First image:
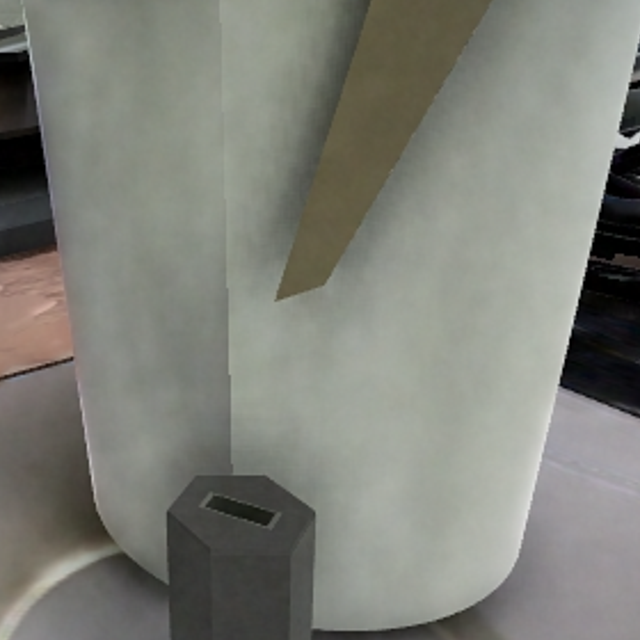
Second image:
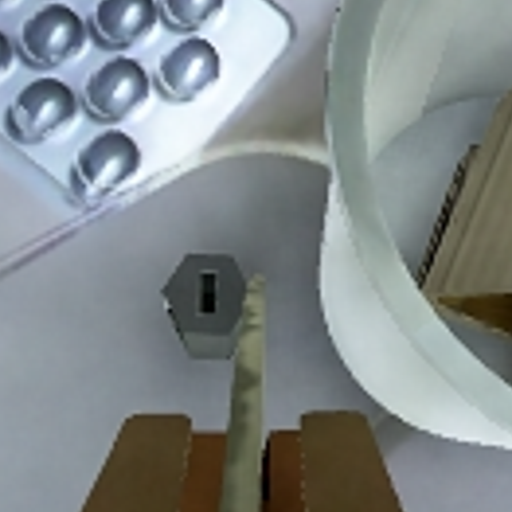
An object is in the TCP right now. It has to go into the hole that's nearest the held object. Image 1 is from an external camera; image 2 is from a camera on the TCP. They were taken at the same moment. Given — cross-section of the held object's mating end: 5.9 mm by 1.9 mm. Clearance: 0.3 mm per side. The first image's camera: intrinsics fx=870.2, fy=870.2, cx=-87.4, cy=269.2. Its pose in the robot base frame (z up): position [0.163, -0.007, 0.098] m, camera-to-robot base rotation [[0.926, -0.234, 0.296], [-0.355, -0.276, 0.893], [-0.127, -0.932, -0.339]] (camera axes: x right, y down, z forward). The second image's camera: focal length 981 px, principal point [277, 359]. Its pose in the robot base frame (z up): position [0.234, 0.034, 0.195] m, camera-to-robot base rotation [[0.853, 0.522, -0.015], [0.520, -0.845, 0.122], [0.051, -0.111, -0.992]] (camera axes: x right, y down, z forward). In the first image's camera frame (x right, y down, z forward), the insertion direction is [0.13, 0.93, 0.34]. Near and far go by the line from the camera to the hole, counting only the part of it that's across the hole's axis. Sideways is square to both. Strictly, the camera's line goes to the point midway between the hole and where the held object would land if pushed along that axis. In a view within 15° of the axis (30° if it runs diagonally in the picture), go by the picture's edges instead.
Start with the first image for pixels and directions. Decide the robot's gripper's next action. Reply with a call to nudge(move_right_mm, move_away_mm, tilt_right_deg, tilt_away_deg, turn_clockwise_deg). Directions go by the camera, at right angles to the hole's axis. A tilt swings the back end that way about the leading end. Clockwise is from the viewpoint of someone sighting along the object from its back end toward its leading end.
nudge(-3.9, -6.6, -21, 9, 4)
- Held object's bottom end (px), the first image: [281, 300]
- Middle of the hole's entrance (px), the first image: [239, 510]
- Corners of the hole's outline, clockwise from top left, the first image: [214, 494], [276, 513], [266, 526], [204, 507]
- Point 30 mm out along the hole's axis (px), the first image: [239, 245]
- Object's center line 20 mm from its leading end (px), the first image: [372, 126]
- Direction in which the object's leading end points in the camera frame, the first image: [-0.17, 0.80, 0.57]
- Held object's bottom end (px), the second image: [257, 279]
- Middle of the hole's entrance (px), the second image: [207, 293]
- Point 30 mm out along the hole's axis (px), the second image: [203, 253]
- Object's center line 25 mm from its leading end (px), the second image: [255, 323]
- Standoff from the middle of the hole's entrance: 21.5 mm
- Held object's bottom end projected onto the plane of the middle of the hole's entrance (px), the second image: [253, 304]
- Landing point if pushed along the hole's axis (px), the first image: [278, 478]
